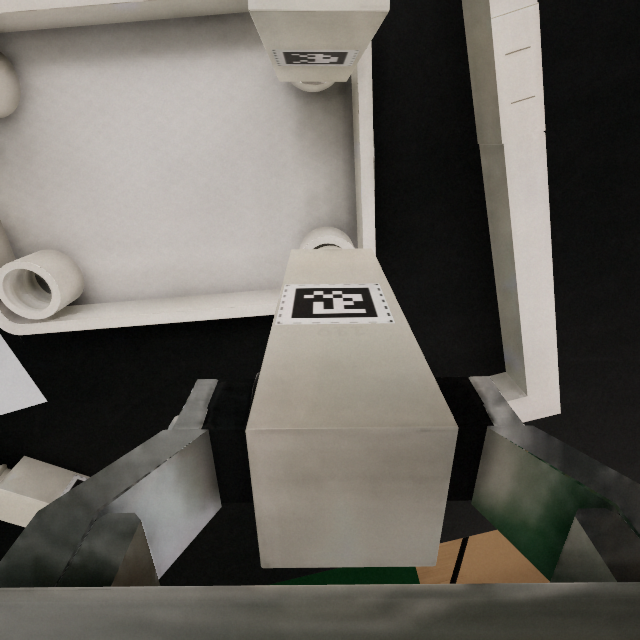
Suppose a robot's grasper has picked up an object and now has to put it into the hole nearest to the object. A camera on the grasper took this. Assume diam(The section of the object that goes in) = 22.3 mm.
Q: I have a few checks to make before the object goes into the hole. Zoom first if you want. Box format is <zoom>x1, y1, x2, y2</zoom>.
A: <zoom>270, 170, 440, 340</zoom>
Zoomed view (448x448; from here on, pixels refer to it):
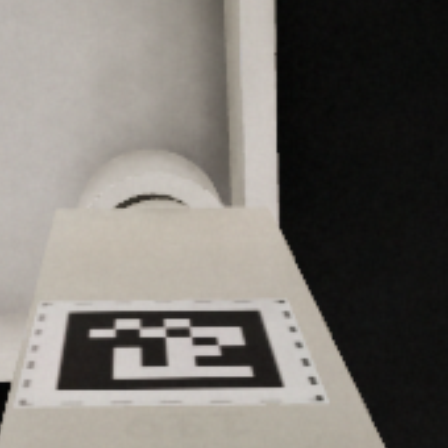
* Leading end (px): (157, 256)
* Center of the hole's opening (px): (152, 254)
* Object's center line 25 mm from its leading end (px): (162, 307)
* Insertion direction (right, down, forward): [-0.03, -0.40, 0.92]
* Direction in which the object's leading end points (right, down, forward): [0.00, -0.41, 0.91]
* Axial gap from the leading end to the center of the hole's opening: 32.7 mm
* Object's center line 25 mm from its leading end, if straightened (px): (166, 304)
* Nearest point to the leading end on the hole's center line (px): (161, 306)
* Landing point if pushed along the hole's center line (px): (149, 210)

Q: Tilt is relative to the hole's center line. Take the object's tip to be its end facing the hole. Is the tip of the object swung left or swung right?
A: It's swung right.

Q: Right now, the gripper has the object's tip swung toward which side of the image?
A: Right

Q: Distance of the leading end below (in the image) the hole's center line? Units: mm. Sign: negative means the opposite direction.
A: -8.9
